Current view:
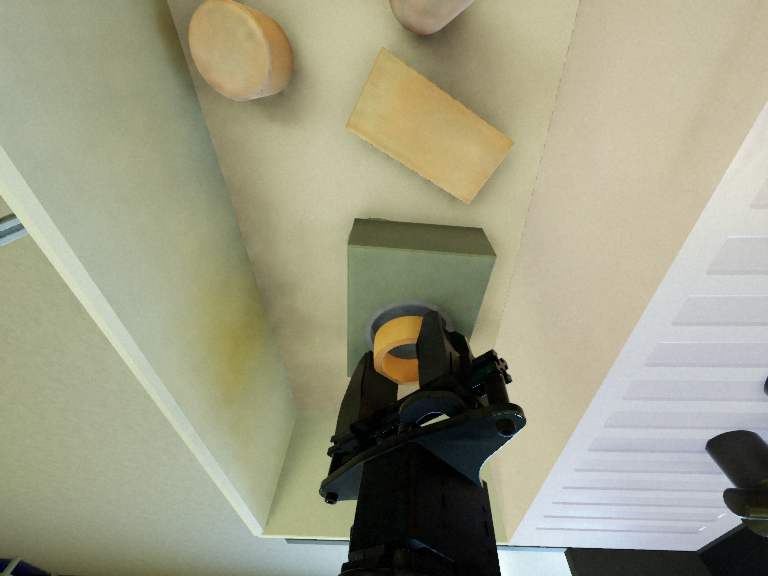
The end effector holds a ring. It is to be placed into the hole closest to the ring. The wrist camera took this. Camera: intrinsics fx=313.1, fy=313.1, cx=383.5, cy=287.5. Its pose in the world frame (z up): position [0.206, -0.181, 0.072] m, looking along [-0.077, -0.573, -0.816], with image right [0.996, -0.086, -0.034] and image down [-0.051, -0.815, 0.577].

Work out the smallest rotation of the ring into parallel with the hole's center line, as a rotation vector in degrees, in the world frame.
[-4, -1, 0]
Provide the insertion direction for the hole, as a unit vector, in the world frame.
[0.00, 0.00, -1.00]
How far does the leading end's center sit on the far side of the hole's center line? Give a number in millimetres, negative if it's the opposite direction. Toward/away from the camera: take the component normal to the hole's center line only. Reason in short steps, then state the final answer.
Leading end at (410, 341), hole at (409, 335)
Gap along the axis ≈ 2.6 mm
Pushed straight in, it lands at (409, 338)
Its miss has a component of 3.3 px to the far side
Scale that way ≈ 1.26 px/mm
Offset = 3.3 / 1.26 = 2.6 mm
Answer: 2.6
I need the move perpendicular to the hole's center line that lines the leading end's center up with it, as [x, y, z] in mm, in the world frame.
[-0.3, 2.6, 0.0]
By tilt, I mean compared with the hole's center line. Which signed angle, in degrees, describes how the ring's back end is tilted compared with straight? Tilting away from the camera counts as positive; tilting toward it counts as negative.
+4°
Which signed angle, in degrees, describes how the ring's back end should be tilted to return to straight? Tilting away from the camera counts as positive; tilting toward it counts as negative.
-4°
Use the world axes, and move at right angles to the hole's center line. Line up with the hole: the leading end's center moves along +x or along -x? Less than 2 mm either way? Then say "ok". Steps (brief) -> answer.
Move right ≈ -0.3 mm, along [1.00, -0.01, 0.00]
Move to the far side ≈ -2.6 mm, along [-0.01, -1.00, 0.00]
x: -0.3 × 1.0 + -2.6 × -0.01 = -0.3 mm
Answer: ok
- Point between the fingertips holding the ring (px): (410, 345)
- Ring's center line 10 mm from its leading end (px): (411, 355)
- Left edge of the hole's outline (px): (370, 336)
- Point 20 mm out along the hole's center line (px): (410, 362)
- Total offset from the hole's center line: 2.6 mm
